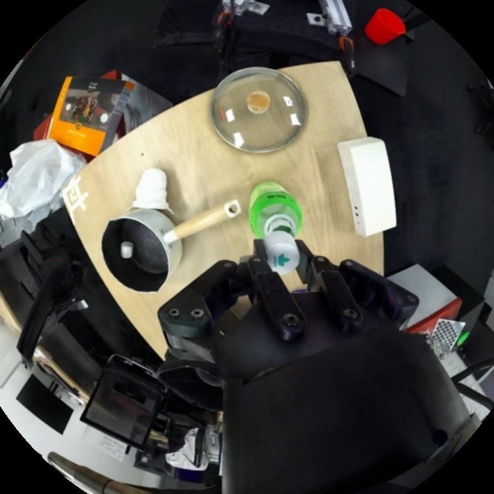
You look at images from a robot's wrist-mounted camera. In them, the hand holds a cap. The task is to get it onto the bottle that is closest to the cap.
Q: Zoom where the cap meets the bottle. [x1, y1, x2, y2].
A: [230, 200, 330, 300]
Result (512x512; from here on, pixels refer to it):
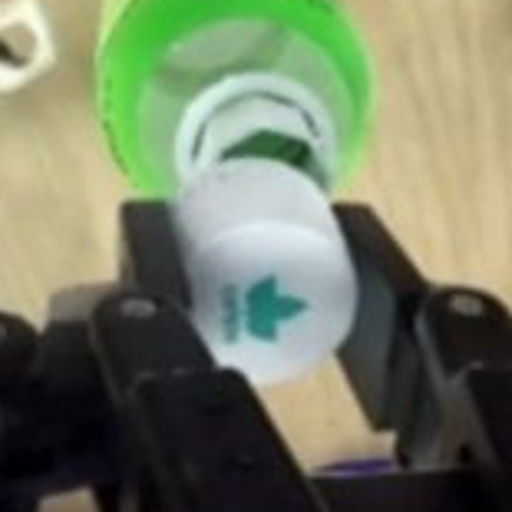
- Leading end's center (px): (244, 237)
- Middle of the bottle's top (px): (268, 186)
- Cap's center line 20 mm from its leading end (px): (263, 307)
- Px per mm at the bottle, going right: 5.5
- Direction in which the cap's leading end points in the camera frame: [-0.01, -0.52, 0.85]
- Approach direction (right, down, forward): [0.04, -0.40, 0.92]
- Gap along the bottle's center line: 18 mm
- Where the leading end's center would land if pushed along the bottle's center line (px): (234, 199)
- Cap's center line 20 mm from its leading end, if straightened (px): (257, 291)
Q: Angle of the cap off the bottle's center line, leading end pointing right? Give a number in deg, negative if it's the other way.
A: -1
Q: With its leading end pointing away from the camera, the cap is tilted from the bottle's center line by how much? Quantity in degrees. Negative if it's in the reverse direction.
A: -9
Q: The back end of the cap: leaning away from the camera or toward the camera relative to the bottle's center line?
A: Away
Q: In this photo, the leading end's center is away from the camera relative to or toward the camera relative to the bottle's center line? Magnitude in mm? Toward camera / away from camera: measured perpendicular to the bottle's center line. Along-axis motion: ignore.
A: Away, 1 mm
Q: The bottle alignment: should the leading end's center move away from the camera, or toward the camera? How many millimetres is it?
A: Toward, 1 mm
